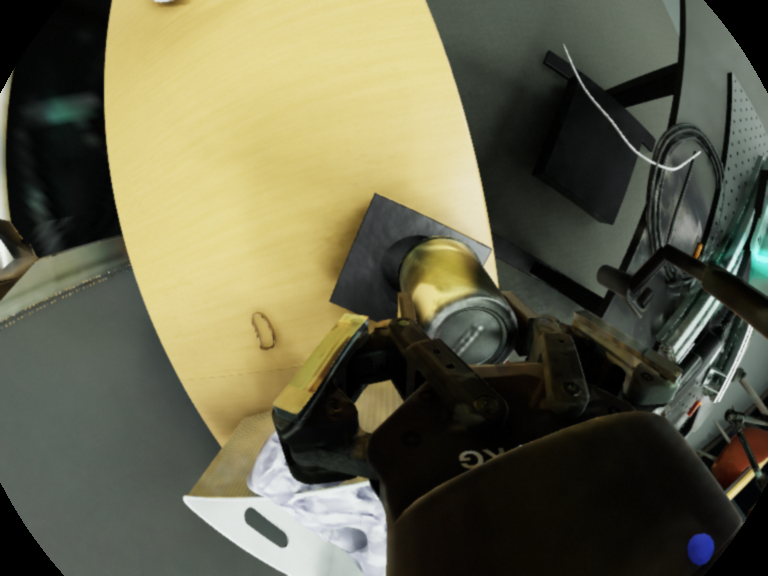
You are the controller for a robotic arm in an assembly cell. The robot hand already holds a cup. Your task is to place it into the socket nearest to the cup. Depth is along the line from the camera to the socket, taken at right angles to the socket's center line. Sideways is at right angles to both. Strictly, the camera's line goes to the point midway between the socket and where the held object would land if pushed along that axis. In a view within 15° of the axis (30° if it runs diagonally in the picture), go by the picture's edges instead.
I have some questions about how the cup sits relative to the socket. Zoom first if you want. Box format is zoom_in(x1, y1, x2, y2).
zoom_in(350, 220, 540, 410)
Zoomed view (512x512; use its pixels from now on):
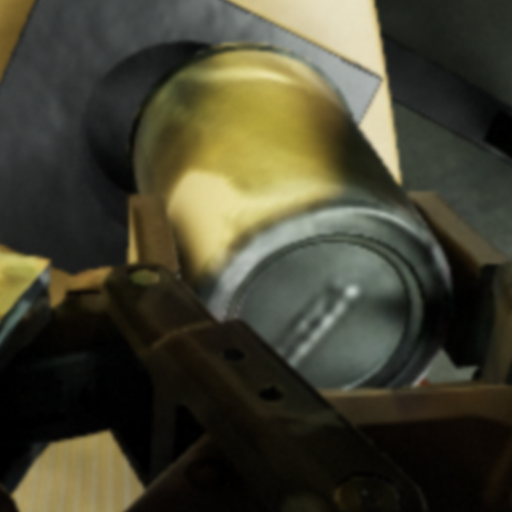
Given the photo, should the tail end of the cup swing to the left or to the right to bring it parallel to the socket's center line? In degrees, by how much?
Left, 1 degree
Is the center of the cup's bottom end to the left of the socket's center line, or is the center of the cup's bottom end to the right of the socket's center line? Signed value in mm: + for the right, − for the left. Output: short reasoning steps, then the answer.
Leading end at [244, 156], socket at [185, 146]
Gap along the axis ≈ 22.8 mm
Pushed straight in, it lands at [234, 136]
Its miss has a component of 49.7 px to the right
Scale that way ≈ 3.28 px/mm
Offset = 49.7 / 3.28 = 15.2 mm
=> 15.2
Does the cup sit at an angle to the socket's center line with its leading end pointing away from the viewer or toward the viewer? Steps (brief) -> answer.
If it were straight, the cup would be seen about 18° from end-on
It's seen about 21° from end-on
Its tail end leans 21 - 18 = 3° away from the viewer, so its leading end points toward the viewer
=> Toward
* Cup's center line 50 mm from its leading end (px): [280, 229]
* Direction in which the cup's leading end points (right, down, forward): [0.02, -0.35, 0.94]
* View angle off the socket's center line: 15 degrees
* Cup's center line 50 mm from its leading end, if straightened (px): [274, 218]
